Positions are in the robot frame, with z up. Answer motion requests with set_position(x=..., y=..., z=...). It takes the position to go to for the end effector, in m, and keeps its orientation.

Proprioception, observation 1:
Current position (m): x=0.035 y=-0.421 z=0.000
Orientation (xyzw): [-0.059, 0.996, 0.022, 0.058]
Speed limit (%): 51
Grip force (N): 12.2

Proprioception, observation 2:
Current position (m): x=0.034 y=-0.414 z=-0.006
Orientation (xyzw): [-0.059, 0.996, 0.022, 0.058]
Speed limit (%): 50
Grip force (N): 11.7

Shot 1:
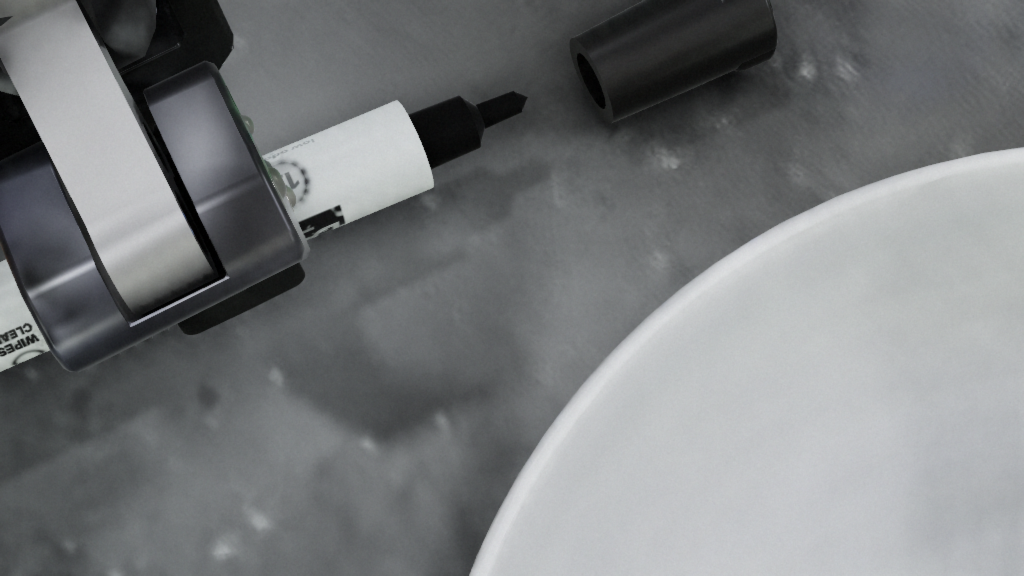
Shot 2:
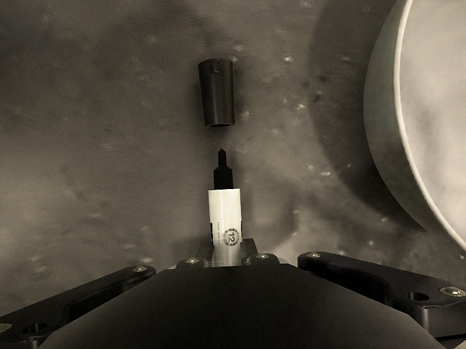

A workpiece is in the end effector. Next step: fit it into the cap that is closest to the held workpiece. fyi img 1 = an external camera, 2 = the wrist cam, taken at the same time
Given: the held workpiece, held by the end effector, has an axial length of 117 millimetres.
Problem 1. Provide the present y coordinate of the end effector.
-0.414

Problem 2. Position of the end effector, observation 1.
x=0.035 y=-0.421 z=0.000

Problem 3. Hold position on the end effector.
set_position(x=0.034, y=-0.414, z=-0.006)
